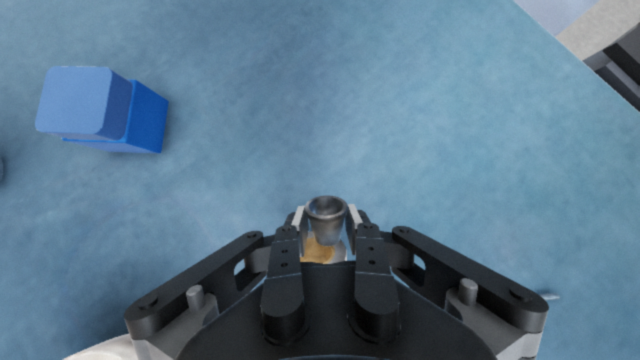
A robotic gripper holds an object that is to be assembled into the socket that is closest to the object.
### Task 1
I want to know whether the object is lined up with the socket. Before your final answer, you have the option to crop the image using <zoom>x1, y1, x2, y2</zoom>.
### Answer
<zoom>250, 190, 360, 300</zoom>
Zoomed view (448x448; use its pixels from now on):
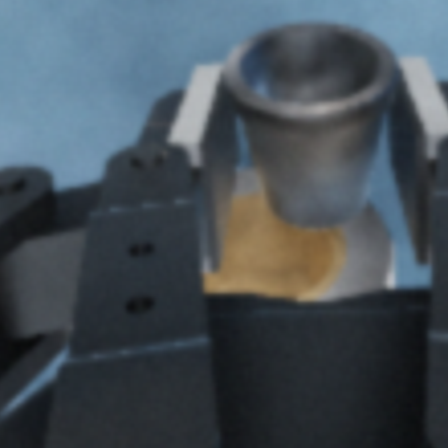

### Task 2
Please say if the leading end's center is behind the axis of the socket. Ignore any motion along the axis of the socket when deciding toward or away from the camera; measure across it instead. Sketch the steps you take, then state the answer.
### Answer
Leading end at (316, 196), socket at (260, 249)
Gap along the axis ≈ 2.5 mm
Pushed straight in, it lands at (316, 206)
Its miss has a component of 37.6 px away from the viewer
Scale that way ≈ 3.62 px/mm
Offset = 37.6 / 3.62 = 10.4 mm
Answer: Yes

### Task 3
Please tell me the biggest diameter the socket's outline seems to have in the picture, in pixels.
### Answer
149 px

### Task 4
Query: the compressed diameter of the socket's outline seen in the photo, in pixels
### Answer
108 px

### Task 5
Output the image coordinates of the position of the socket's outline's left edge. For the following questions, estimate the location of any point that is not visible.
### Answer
(186, 255)

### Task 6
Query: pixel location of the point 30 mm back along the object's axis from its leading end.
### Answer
(310, 68)

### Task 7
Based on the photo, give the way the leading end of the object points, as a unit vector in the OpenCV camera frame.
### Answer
[0.05, 0.91, 0.41]

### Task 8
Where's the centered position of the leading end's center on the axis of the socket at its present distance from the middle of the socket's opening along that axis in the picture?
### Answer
(259, 238)
